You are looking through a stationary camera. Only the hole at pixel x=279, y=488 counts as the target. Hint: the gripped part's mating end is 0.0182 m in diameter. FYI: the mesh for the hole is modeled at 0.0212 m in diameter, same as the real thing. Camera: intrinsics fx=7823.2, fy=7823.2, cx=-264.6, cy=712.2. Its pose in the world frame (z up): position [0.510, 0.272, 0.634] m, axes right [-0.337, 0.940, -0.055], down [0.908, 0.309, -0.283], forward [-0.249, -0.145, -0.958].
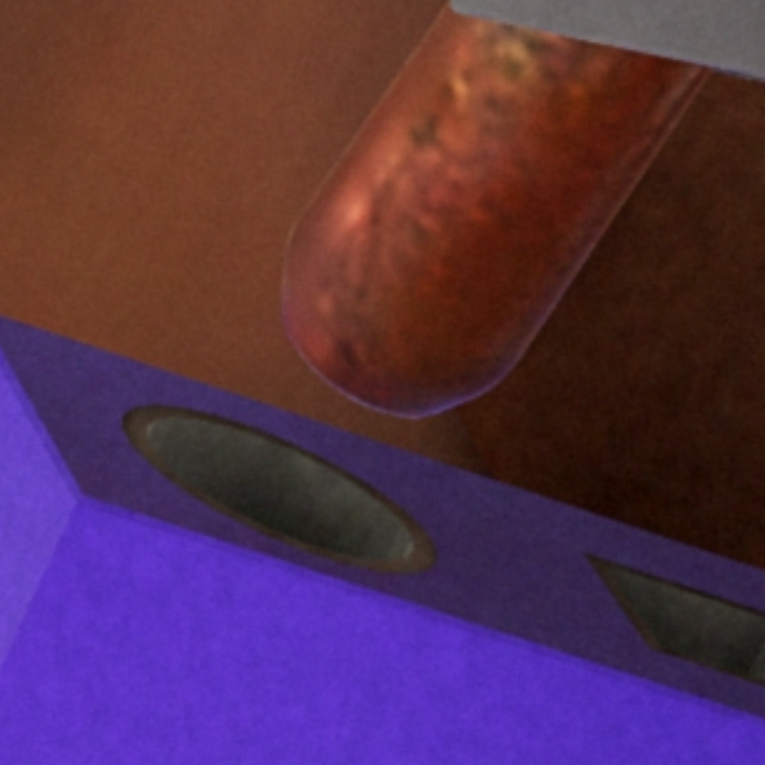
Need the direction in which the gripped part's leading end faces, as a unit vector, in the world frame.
[0.73, -0.30, -0.61]
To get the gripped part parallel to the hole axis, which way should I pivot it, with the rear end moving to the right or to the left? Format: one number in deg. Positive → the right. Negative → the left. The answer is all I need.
-9
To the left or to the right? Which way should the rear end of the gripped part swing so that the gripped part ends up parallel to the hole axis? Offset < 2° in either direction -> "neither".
left
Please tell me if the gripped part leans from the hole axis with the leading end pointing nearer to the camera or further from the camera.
further
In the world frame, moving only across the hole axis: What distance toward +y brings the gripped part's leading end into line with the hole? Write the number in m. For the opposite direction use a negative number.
-0.0021
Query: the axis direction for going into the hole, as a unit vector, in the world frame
[0.83, -0.14, -0.54]
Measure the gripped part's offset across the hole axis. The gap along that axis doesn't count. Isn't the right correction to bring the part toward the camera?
No
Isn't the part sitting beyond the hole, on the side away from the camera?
No
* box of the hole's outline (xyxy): [146, 417, 413, 560]
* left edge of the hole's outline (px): (146,426)
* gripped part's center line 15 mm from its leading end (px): (468,203)
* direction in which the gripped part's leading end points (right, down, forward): [-0.49, 0.74, 0.45]
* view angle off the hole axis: 74°
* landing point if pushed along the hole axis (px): (262,561)
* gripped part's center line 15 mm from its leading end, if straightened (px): (442,179)
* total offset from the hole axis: 0.0190 m
